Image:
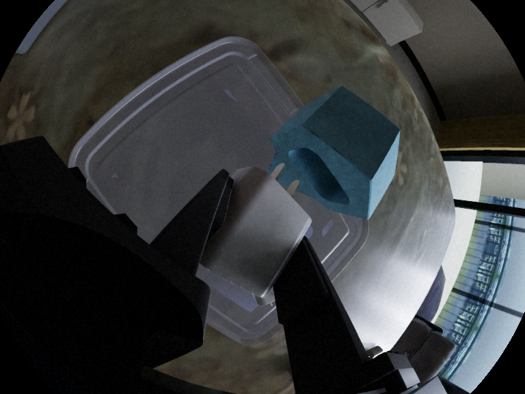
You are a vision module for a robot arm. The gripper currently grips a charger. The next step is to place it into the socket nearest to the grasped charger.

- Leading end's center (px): [290, 172]
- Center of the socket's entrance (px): [319, 178]
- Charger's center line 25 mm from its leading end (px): [264, 212]
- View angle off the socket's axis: 65°
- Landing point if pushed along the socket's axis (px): [305, 155]

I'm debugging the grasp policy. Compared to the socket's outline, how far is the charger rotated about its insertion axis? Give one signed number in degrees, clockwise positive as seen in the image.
7°

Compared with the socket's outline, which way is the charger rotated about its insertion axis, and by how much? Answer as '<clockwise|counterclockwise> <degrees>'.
clockwise 7

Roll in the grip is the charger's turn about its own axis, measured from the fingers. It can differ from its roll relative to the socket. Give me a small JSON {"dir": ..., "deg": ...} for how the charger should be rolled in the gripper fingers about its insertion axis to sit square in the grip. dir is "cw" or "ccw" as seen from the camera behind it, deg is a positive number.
{"dir": "ccw", "deg": 10}

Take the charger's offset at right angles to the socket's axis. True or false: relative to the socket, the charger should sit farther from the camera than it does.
True

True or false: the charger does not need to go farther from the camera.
False

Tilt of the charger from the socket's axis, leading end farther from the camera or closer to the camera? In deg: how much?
7° farther

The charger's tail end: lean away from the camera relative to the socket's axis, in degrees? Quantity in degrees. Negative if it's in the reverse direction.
-7

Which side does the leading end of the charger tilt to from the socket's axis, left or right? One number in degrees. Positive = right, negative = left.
-8

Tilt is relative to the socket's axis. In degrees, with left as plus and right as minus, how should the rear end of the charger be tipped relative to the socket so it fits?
+8°
